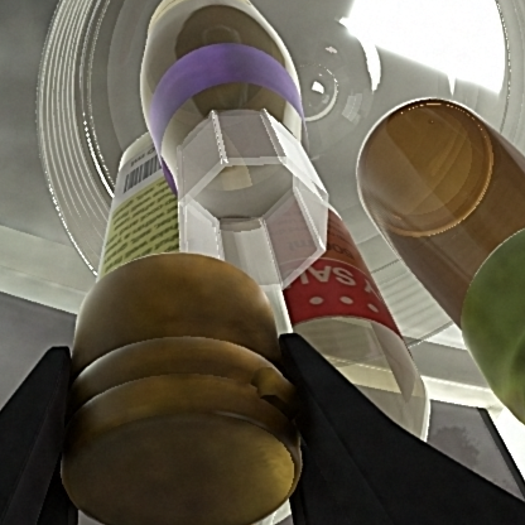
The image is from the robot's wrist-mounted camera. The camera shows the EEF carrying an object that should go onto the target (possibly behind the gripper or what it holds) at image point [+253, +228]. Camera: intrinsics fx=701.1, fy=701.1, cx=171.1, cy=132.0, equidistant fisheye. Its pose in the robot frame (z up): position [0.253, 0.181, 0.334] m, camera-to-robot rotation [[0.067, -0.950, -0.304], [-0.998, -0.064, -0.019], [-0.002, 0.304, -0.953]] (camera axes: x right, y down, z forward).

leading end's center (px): (175, 329)
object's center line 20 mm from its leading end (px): (179, 415)
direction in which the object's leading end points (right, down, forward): [-0.03, -0.43, 0.90]
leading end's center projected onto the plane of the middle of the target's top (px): (175, 298)
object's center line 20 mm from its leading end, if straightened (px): (175, 402)

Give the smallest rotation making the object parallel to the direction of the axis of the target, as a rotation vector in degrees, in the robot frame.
[-2, 8, 0]

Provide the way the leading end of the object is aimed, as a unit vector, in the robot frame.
[0.14, 0.04, -0.99]

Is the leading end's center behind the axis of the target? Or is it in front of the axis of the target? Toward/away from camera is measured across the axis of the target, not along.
behind

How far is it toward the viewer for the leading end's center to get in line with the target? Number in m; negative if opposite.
+0.0127

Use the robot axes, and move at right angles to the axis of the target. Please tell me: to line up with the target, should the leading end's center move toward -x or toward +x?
+x

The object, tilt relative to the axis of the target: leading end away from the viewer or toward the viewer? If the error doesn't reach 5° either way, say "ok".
toward
